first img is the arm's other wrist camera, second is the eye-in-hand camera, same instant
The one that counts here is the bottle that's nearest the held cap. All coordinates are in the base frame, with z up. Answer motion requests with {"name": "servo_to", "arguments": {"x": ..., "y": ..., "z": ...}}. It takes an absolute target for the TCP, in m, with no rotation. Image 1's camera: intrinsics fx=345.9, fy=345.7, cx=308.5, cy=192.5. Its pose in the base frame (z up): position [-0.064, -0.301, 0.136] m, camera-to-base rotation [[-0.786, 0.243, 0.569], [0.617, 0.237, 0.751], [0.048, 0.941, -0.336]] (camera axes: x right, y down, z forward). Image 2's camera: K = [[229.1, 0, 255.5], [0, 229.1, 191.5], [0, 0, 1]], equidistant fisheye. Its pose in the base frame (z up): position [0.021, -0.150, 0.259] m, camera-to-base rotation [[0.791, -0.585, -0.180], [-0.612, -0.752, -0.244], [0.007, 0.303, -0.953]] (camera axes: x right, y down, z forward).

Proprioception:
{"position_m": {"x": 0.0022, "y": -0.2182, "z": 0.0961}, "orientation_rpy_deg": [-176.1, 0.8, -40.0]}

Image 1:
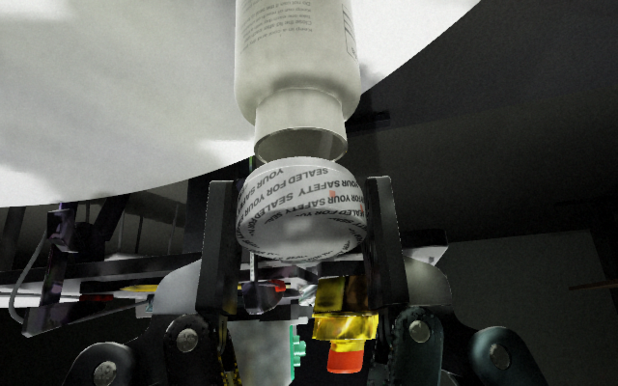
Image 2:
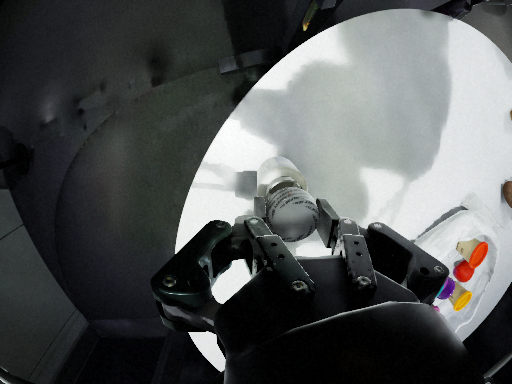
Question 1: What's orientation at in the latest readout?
[-176.1, 0.8, -40.0]
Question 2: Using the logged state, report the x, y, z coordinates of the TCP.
{"x": 0.0022, "y": -0.2182, "z": 0.0961}
